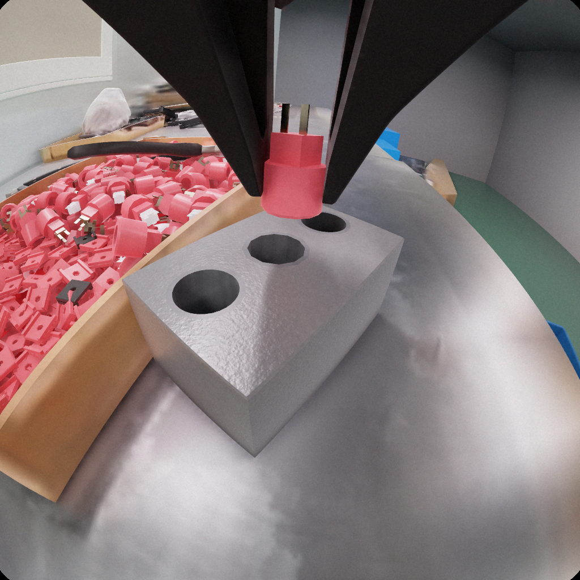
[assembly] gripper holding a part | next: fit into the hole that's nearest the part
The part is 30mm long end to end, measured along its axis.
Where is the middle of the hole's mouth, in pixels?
[276, 247]
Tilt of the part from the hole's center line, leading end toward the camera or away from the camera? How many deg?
Toward, 5°
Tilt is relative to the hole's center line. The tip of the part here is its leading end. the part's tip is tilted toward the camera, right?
yes
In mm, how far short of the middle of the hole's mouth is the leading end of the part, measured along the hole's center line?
14 mm
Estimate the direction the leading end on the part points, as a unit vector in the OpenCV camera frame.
[-0.07, 0.82, 0.57]
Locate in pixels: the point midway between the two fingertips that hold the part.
[294, 186]
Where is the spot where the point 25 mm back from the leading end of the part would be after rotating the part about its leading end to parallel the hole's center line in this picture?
[299, 121]
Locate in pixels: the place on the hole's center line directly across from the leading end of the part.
[278, 206]
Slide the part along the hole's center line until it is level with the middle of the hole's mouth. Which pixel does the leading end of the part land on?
[288, 251]
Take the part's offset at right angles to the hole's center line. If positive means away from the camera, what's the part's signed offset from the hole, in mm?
-1 mm
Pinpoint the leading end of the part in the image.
[291, 209]
